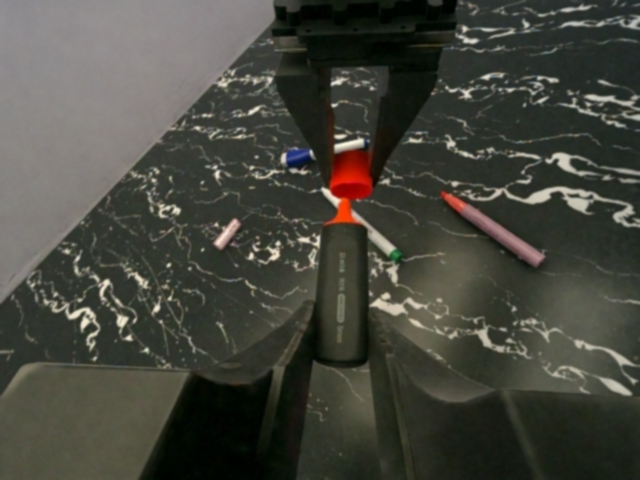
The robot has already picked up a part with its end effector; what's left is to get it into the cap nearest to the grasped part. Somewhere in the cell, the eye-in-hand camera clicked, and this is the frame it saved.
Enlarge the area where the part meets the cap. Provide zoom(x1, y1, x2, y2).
zoom(300, 140, 400, 240)
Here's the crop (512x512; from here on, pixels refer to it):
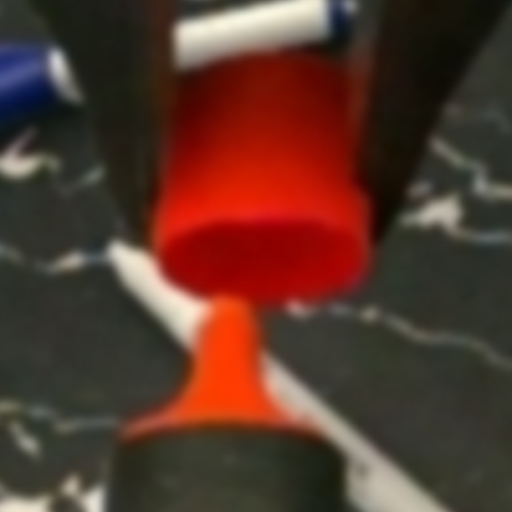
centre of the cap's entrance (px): [260, 263]
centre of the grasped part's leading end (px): [230, 296]
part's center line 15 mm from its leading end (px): [227, 386]
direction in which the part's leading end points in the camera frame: [0.07, -0.80, 0.60]
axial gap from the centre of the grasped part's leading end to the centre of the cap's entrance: 6 mm
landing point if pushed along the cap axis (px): [231, 262]
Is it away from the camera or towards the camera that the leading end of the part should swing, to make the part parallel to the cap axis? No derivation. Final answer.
towards
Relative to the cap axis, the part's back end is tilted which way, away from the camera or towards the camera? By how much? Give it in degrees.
3.3 deg towards
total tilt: 3.3 deg
